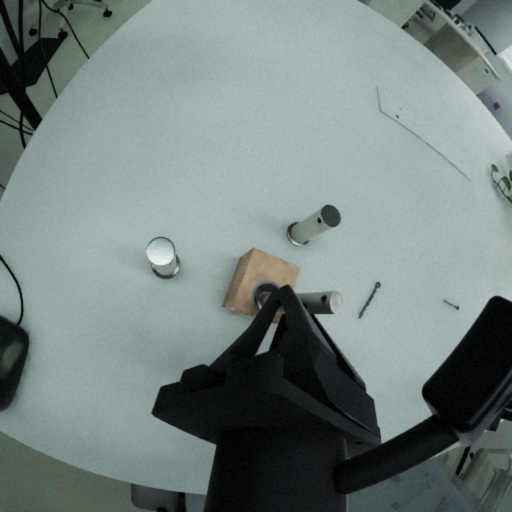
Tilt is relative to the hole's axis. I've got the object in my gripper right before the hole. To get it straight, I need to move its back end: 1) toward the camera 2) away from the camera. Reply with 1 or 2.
1

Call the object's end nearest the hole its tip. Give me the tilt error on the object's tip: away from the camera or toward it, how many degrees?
Toward the camera, 21°

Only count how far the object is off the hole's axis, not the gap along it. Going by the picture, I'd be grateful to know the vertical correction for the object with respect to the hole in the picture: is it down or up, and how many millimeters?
Up, 5 mm

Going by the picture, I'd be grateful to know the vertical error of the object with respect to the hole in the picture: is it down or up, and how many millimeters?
Down, 5 mm

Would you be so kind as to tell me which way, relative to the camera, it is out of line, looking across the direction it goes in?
Toward the camera

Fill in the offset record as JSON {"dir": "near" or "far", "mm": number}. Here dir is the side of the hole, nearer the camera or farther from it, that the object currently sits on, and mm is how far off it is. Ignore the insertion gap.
{"dir": "near", "mm": 3}

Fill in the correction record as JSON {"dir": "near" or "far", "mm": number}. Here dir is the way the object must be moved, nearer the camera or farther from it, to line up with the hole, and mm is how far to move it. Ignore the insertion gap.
{"dir": "far", "mm": 3}
